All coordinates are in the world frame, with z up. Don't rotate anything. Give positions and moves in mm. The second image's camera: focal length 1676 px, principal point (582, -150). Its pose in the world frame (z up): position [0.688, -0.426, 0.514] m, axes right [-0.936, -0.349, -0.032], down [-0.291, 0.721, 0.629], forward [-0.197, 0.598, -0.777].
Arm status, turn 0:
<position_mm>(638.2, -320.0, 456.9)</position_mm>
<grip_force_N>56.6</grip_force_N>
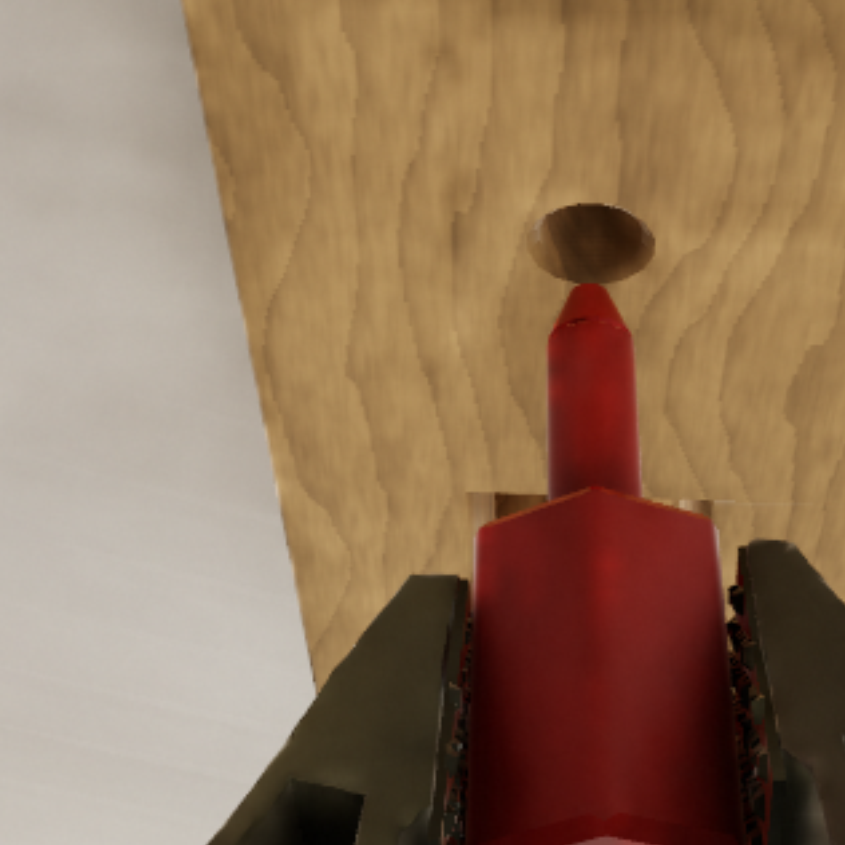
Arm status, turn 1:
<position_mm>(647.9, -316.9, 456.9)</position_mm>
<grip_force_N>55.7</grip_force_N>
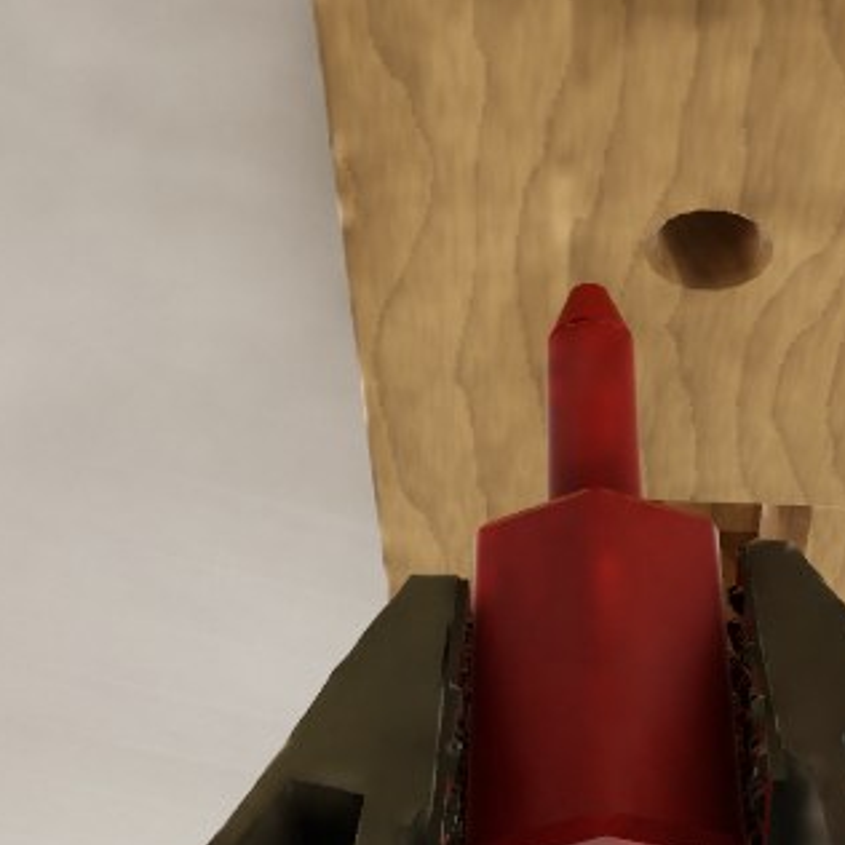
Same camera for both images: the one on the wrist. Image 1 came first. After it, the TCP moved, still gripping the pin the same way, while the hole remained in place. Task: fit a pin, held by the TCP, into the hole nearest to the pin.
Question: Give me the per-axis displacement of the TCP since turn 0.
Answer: (9.7, 3.1, 0.0)
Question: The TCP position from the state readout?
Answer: (647.9, -316.9, 456.9)
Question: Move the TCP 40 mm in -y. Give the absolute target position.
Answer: (647.9, -356.9, 456.9)
